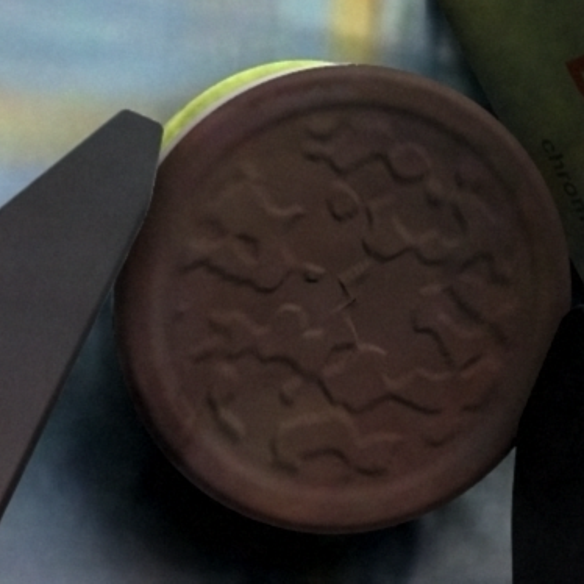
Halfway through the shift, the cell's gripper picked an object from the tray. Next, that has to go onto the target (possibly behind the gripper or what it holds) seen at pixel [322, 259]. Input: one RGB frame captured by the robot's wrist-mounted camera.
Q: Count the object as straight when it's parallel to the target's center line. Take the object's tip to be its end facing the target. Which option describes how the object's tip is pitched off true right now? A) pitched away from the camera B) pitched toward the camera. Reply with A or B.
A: A
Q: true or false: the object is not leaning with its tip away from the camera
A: false
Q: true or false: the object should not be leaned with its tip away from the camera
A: true
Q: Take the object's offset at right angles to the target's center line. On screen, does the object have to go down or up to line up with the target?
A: Up
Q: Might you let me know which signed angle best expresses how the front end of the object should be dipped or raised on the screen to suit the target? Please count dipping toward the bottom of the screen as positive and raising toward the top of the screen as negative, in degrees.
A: +12.3°
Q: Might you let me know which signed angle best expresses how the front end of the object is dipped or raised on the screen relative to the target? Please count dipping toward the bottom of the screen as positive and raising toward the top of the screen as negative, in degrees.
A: -12.3°
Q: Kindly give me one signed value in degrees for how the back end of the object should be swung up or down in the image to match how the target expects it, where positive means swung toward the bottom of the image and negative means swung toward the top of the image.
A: -12.3°
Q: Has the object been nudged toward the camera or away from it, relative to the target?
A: Toward it
